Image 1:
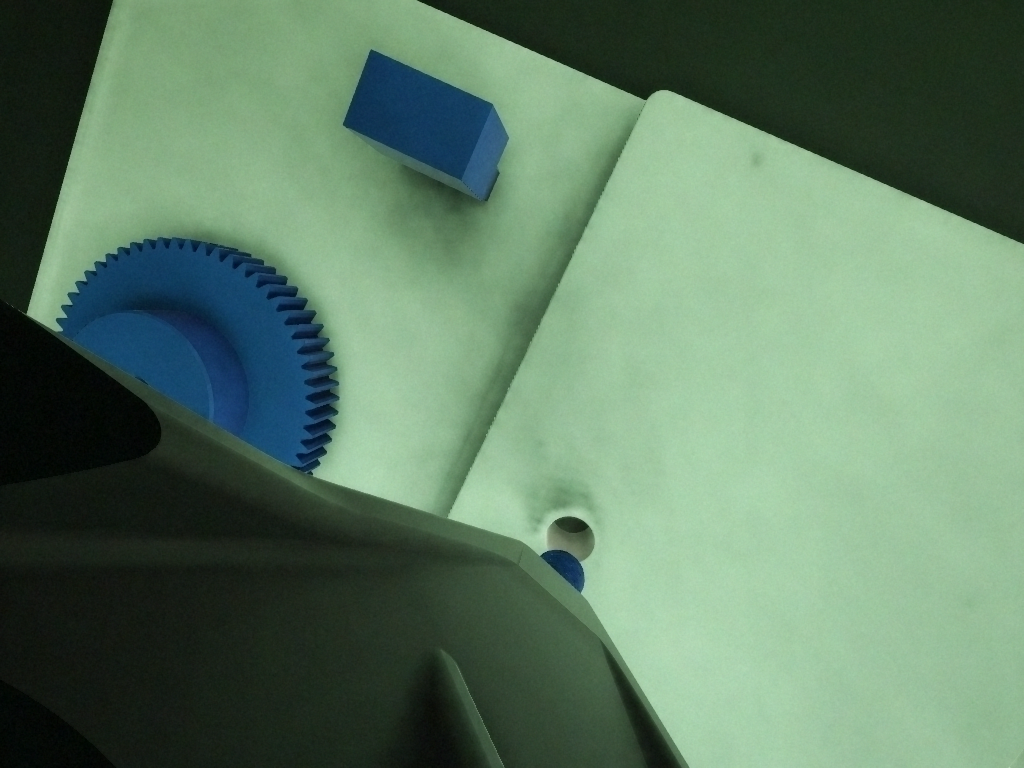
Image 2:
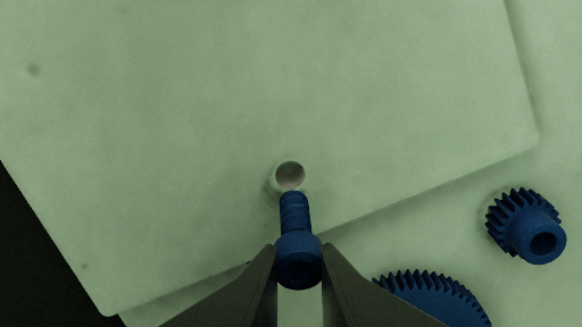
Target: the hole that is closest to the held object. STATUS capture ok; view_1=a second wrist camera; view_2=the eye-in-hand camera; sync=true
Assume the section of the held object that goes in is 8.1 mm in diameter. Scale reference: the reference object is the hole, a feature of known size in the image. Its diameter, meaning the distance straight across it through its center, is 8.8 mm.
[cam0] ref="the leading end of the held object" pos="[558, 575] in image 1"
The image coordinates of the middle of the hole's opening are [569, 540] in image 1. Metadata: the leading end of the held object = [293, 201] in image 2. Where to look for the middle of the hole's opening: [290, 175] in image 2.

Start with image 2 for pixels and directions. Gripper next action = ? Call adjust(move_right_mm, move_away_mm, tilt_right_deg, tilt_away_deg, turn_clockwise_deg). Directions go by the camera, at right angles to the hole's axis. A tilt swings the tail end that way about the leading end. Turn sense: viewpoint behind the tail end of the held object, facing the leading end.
adjust(0.3, -1.6, 3, -11, 0)
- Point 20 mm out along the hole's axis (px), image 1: [563, 598]
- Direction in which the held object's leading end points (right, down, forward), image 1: [0.27, 0.03, 0.96]
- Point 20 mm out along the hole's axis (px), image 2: [295, 202]
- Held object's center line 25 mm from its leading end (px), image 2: [299, 263]
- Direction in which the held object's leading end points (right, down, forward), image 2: [-0.05, -0.54, 0.84]
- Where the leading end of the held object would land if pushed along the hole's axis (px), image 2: [290, 180]
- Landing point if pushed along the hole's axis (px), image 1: [564, 533]
